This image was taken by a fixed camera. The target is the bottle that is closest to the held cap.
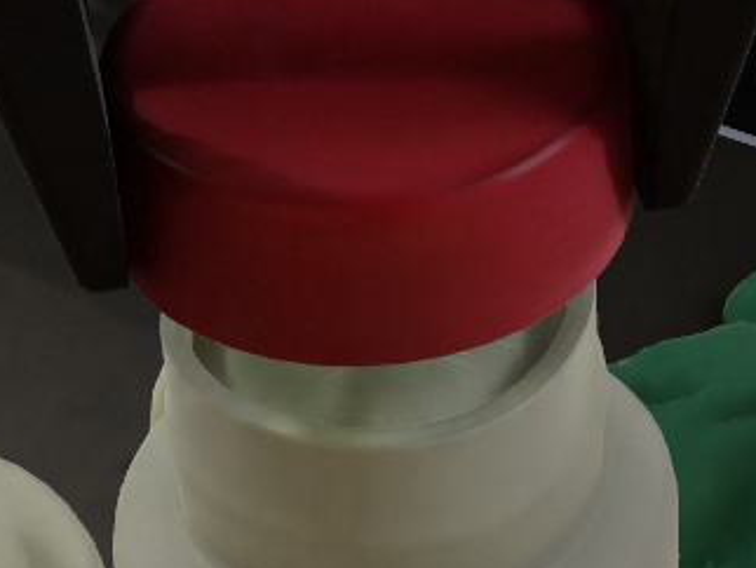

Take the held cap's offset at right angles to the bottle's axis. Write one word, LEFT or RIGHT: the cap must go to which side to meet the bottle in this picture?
LEFT
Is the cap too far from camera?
No
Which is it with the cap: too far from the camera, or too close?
Too close to the camera, 3.5 mm.
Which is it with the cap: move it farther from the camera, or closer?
Move it farther from the camera, 3.5 mm.
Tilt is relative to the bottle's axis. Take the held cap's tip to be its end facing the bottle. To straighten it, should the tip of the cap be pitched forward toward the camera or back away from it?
The tip should be pitched back away from the camera.
